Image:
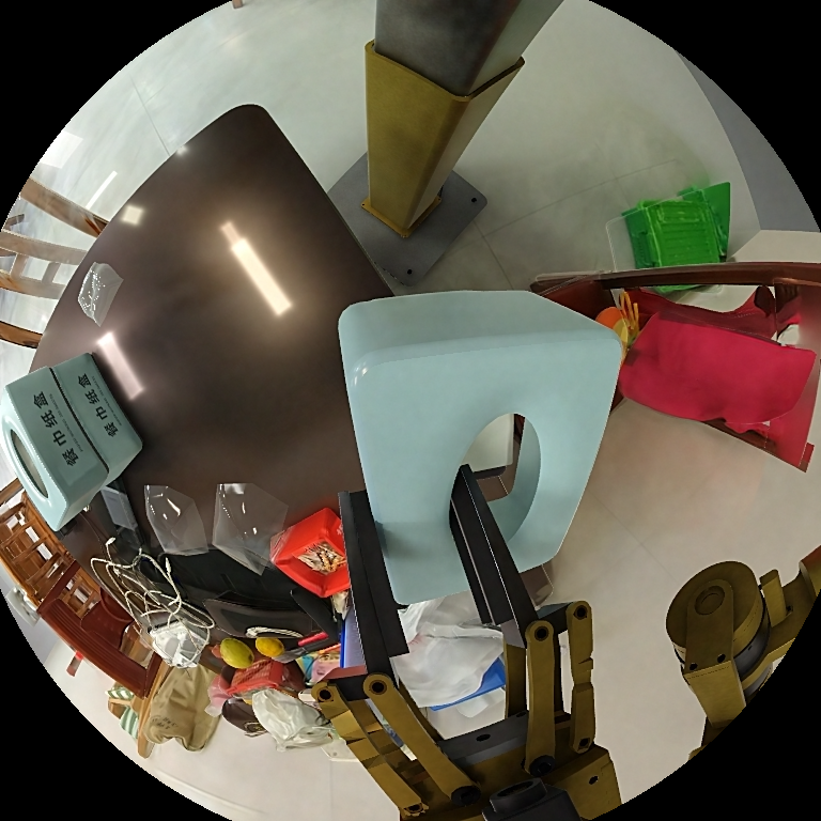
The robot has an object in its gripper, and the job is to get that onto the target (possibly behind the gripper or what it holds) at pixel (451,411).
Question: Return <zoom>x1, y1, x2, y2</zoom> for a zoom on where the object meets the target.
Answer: <zoom>210, 210, 580, 580</zoom>
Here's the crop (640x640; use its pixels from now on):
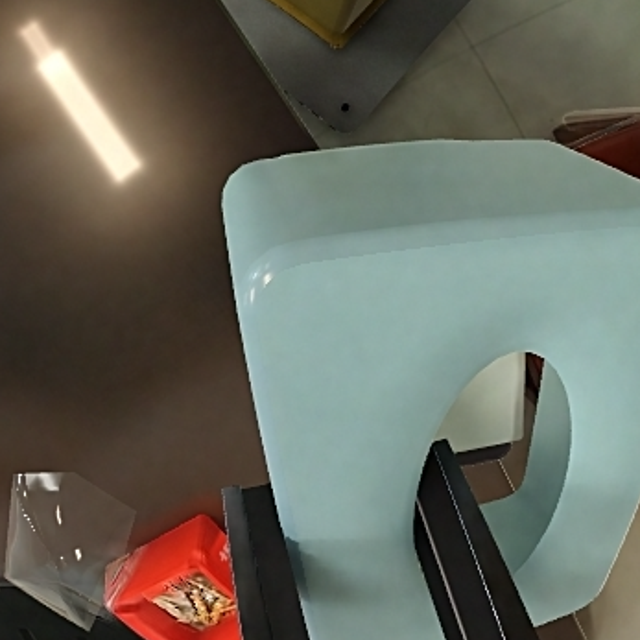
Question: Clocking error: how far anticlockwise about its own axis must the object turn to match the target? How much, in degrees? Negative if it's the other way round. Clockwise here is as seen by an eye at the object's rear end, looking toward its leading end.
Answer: 1
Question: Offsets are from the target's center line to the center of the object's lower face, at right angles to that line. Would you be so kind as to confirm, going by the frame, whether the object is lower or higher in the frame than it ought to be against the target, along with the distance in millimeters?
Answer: Lower, 2.9 mm
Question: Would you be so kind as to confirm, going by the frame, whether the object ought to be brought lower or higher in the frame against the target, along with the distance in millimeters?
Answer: Higher, 2.9 mm
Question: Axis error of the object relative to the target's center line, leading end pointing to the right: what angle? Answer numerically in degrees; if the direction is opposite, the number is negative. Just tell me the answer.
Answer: -6
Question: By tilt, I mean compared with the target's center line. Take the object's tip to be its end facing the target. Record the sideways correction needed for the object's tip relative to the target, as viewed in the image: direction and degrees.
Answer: Right, 6°
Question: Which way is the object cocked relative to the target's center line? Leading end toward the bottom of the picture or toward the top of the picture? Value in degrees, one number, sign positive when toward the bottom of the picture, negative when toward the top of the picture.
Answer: -10
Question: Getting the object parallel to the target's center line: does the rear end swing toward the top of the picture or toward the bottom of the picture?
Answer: up
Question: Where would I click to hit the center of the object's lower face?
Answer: [414, 375]
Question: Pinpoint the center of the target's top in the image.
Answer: [418, 348]
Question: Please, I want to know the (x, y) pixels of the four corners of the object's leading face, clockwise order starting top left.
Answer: [216, 165], [569, 139], [524, 495], [288, 551]
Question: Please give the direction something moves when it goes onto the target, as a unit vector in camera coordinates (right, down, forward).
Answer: [-0.11, -0.33, 0.94]
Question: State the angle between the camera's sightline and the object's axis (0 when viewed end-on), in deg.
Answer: 38 degrees
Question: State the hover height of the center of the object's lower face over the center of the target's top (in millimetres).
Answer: 19.4 mm
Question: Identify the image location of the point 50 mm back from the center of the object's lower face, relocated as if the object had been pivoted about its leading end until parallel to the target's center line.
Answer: [456, 444]
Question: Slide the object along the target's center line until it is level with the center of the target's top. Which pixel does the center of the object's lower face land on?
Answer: [403, 356]
